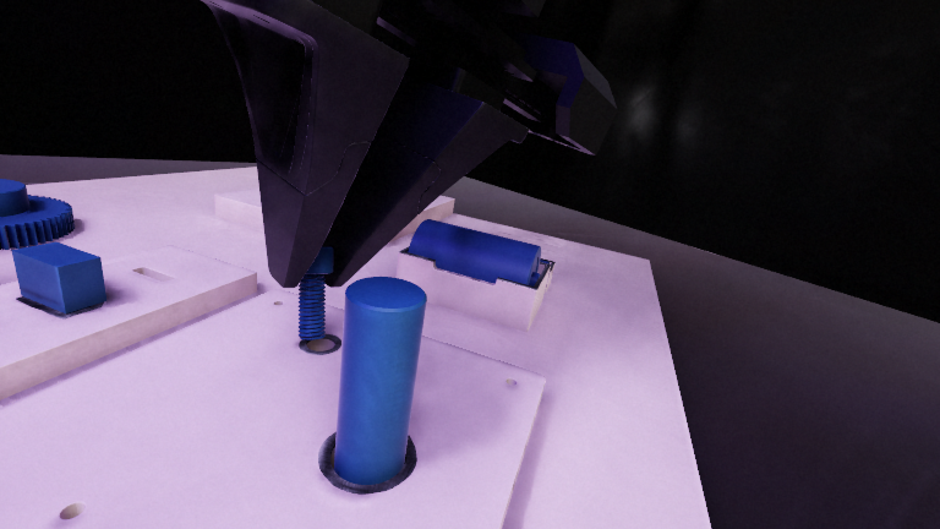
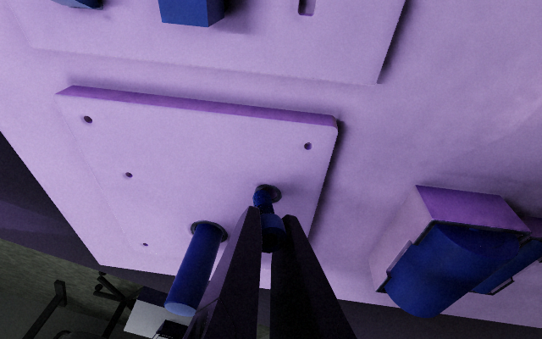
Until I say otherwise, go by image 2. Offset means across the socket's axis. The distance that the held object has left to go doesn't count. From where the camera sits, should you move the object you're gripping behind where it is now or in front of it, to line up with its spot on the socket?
Behind

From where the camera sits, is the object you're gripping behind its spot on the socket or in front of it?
In front

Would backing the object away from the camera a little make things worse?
No

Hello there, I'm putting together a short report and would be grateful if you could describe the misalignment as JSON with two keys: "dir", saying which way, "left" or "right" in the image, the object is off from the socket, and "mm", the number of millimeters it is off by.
{"dir": "left", "mm": 2.8}

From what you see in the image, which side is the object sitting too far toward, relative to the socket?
The left

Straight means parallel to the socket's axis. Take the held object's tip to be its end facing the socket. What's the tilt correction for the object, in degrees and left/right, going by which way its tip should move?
13° right

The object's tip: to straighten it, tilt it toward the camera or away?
Toward, by 14°.
